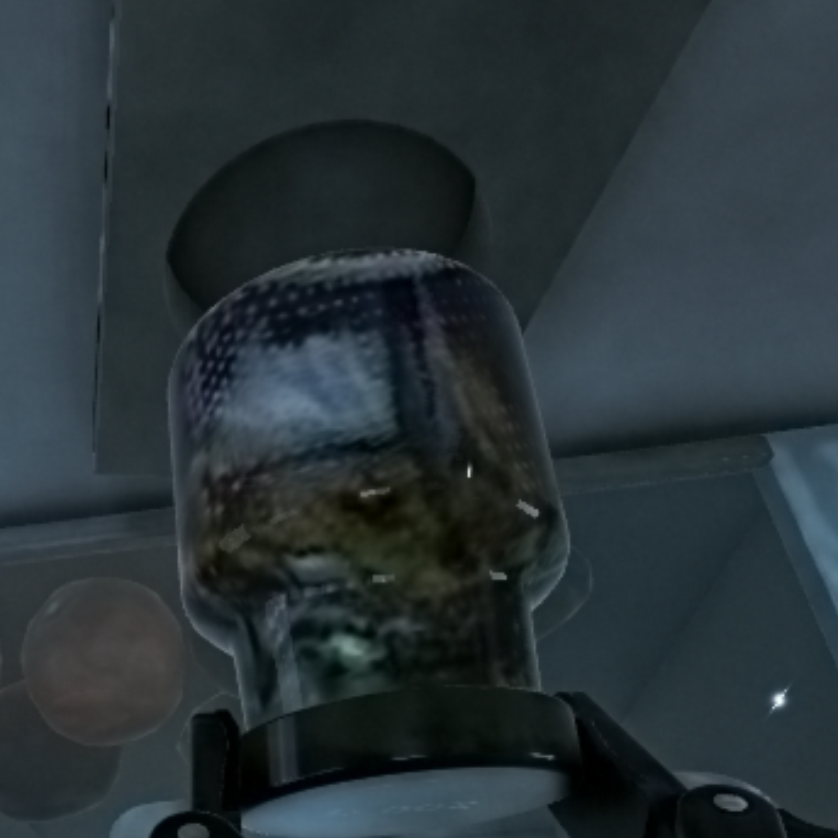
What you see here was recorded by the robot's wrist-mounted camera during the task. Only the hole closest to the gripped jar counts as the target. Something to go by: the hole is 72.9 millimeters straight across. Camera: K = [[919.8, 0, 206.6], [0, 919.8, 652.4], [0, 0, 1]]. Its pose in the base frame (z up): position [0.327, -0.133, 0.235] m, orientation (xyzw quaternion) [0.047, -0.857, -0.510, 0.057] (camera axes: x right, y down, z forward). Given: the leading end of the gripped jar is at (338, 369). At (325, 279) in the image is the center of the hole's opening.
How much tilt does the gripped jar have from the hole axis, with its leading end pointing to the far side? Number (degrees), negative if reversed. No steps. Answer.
-7

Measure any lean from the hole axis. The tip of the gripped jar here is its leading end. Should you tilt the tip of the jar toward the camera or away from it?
away

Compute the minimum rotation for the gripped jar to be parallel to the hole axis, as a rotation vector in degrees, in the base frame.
[7, 2, 0]

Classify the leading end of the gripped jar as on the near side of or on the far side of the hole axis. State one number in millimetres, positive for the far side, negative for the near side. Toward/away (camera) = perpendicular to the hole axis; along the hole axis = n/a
-4.6

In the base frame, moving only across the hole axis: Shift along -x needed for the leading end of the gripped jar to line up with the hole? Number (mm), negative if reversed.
2.1

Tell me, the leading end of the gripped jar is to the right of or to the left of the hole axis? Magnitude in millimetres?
left, 0.4 mm

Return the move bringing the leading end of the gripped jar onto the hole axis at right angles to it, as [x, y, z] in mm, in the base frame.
[-2.1, 4.1, 0.0]

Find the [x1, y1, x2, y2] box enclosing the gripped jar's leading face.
[173, 241, 508, 460]

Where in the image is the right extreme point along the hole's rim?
(492, 240)

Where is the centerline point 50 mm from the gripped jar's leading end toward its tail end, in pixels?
(371, 591)

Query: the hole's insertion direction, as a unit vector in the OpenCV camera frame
[-0.05, -0.88, 0.47]

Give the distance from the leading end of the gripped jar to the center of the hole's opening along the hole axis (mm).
31.8 mm

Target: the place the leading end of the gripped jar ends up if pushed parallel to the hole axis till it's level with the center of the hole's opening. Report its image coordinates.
(321, 263)

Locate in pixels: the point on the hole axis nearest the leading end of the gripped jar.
(342, 384)

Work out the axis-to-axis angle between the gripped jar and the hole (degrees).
8°
